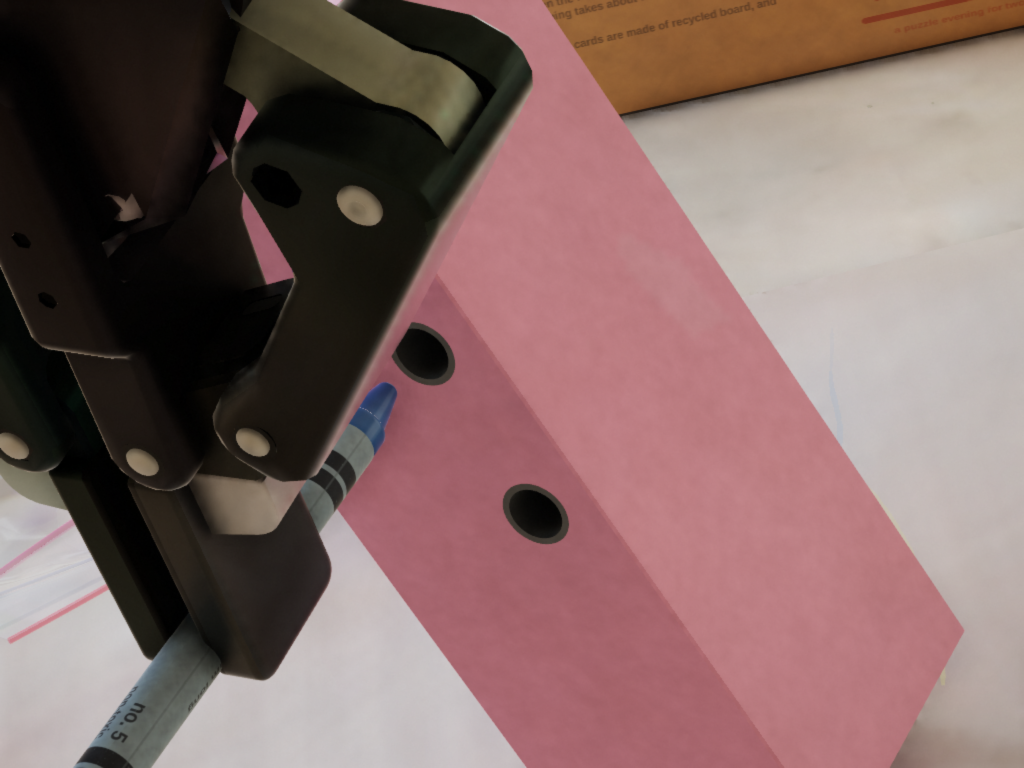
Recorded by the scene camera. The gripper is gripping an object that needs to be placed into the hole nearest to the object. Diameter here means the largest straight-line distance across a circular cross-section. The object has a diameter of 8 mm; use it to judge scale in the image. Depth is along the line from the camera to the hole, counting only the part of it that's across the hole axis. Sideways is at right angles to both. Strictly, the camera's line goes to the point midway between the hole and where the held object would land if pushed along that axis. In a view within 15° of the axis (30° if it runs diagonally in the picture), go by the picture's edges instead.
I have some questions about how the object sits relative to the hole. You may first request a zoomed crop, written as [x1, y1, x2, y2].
[260, 270, 490, 500]
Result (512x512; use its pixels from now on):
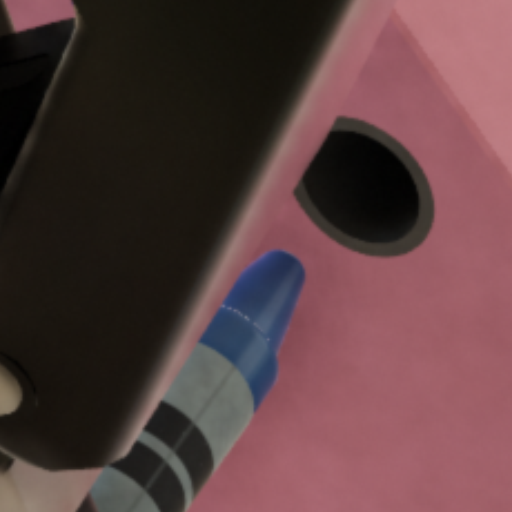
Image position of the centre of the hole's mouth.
(360, 187)
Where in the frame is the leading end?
(289, 261)
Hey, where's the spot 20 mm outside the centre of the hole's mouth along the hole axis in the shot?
(215, 352)
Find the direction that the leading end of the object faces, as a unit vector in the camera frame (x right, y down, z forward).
[0.42, -0.62, 0.67]
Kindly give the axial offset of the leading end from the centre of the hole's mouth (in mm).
9.4 mm
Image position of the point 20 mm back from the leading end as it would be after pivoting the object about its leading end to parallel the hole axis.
(139, 432)
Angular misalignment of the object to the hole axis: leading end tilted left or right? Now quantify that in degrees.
left, 4 degrees
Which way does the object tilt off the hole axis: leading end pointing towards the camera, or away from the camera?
towards
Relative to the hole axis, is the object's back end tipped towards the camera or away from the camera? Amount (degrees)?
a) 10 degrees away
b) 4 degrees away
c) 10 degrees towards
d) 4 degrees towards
b
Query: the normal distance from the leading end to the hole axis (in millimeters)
0.3 mm
